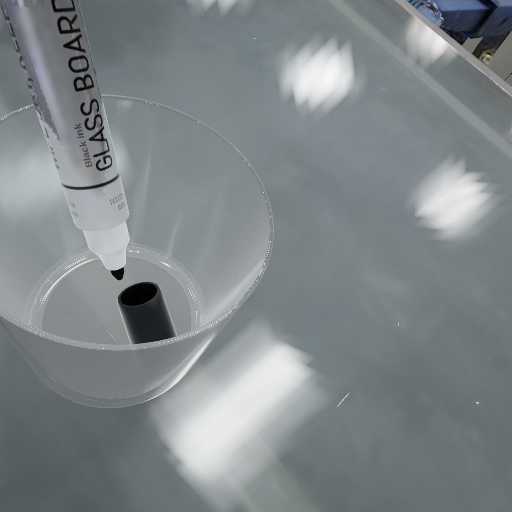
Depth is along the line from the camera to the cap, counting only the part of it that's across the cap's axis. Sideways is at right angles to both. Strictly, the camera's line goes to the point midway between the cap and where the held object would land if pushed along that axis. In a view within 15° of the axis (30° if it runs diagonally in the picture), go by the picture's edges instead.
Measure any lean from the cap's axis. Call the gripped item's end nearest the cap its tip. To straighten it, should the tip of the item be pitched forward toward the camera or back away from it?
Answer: The tip should be pitched forward toward the camera.
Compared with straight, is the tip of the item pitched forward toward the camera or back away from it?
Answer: The tip is pitched back away from the camera.
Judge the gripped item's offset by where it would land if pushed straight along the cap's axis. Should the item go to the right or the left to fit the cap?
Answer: It should go to the right.
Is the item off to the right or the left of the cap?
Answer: It's off to the left.
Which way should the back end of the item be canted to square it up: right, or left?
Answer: It should be canted left.
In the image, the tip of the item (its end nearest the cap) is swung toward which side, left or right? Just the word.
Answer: left
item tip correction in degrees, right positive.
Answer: 3
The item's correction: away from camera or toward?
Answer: Away from the camera.
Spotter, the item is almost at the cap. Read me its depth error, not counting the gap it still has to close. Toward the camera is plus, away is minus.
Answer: +4.9 mm
